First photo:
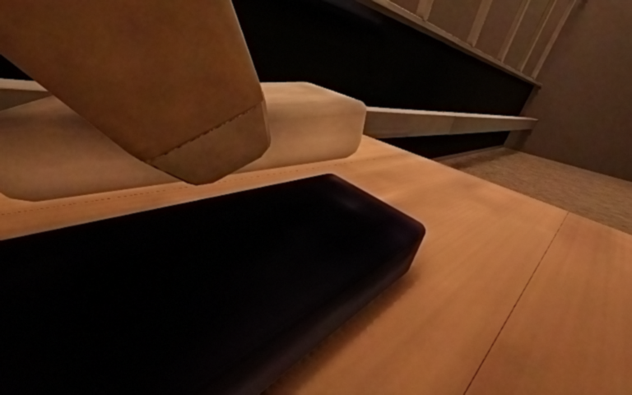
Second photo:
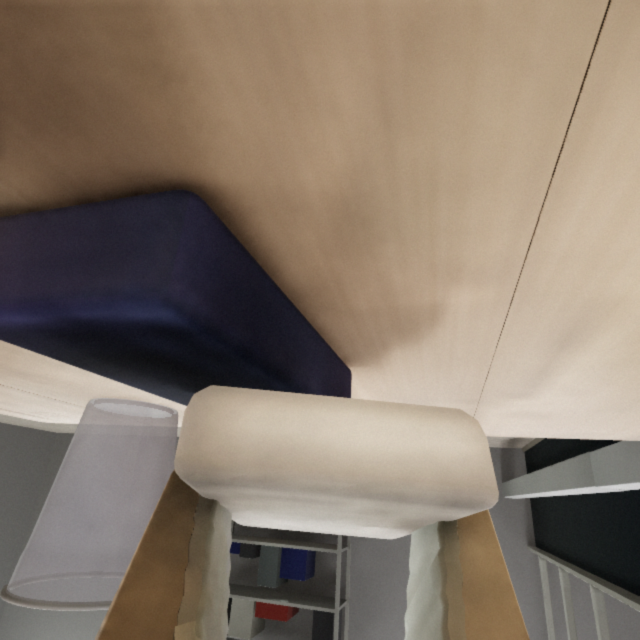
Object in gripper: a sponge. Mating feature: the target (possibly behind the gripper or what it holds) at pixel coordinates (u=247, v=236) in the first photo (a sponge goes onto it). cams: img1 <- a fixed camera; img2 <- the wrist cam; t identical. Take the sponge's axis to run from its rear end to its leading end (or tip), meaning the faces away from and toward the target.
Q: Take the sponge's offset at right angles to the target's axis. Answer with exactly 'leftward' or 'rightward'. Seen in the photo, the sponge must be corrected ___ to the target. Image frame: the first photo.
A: rightward
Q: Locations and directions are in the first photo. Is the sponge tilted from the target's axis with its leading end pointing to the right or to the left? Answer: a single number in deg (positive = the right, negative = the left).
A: 8
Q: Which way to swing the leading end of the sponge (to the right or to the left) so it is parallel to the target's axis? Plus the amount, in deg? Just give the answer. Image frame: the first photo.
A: 8 degrees left
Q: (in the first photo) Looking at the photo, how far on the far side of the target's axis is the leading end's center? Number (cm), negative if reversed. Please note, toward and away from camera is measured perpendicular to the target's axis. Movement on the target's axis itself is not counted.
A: 3.69
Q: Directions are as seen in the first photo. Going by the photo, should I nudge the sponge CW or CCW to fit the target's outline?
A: Nudge it 20° CCW.
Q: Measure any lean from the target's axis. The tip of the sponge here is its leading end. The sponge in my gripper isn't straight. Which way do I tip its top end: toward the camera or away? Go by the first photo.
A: Away from the camera.
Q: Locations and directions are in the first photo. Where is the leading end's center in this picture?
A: (218, 148)
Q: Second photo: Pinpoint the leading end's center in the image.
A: (325, 446)
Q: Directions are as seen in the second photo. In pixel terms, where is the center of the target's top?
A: (214, 391)
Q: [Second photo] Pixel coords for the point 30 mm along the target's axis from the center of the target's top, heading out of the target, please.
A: (198, 488)
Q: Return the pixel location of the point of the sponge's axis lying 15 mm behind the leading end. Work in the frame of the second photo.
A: (321, 499)
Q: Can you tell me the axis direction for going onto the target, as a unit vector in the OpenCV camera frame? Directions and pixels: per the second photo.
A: [0.06, -0.92, 0.39]
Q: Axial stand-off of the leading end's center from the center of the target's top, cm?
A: 1.57 cm
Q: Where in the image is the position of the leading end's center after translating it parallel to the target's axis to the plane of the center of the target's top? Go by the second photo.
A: (328, 394)
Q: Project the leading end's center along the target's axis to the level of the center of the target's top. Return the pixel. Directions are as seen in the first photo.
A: (220, 184)
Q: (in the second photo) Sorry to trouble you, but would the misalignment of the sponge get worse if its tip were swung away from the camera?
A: Yes
